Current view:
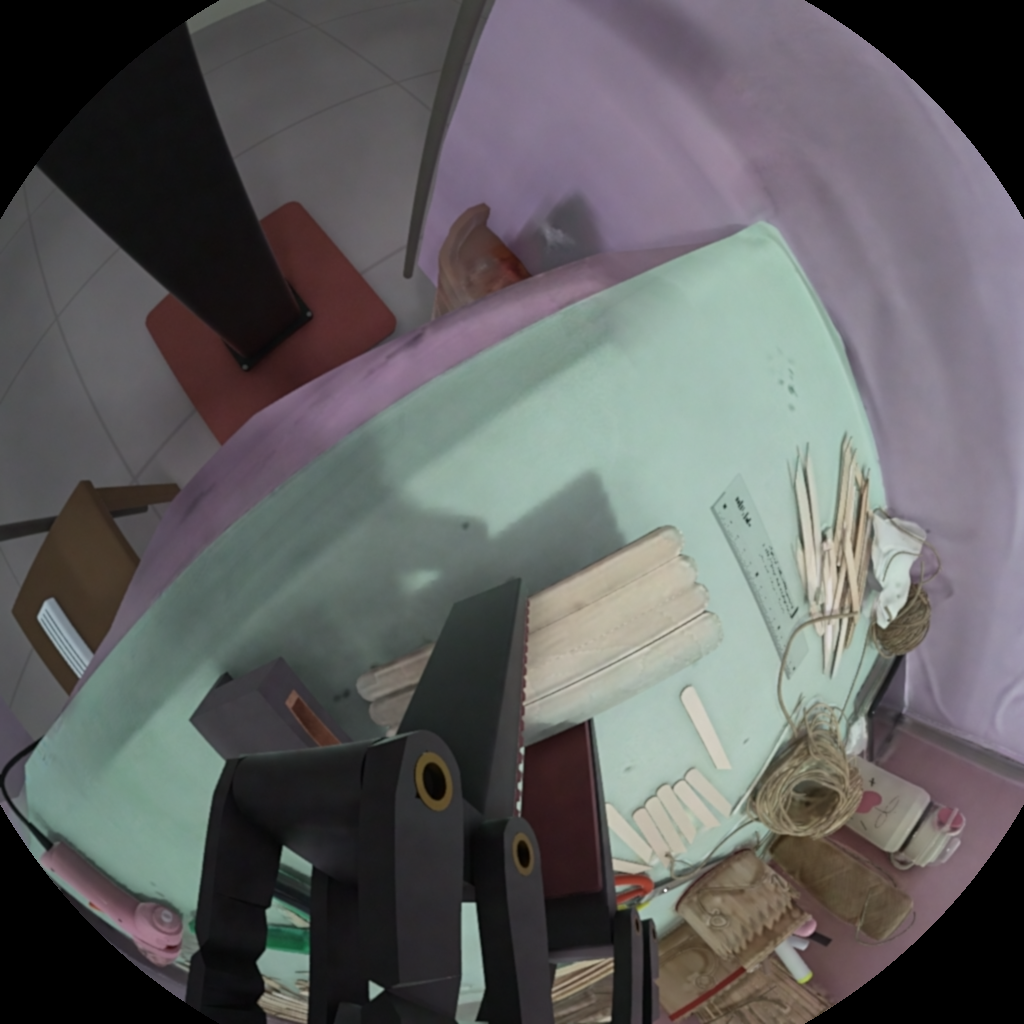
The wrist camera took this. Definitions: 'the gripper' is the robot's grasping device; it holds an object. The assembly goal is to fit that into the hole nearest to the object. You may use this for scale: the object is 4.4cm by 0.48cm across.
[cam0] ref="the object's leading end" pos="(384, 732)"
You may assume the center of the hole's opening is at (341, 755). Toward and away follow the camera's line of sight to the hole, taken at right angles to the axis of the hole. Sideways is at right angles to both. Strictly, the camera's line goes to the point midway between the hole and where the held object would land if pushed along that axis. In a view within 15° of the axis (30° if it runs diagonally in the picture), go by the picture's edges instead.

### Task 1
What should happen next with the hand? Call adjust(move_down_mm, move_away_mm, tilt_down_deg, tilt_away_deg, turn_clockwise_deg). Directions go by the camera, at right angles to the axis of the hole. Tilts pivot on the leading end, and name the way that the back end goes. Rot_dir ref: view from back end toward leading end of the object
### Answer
adjust(2.4, -12.7, -1, 1, -17)

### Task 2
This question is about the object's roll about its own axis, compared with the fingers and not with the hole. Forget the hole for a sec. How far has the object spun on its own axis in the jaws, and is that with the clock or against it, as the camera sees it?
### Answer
20 degrees with the clock

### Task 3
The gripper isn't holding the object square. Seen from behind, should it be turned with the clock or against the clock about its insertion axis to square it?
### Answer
It should be turned against the clock.

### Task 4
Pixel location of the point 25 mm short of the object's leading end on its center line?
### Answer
(446, 709)

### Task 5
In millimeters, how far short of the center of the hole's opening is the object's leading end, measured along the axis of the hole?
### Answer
12 mm

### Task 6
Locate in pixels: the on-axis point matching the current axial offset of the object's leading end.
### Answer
(368, 746)

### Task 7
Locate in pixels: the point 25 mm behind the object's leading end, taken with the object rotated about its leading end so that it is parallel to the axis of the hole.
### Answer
(446, 708)

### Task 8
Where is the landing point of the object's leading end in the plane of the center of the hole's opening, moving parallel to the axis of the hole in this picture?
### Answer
(358, 741)
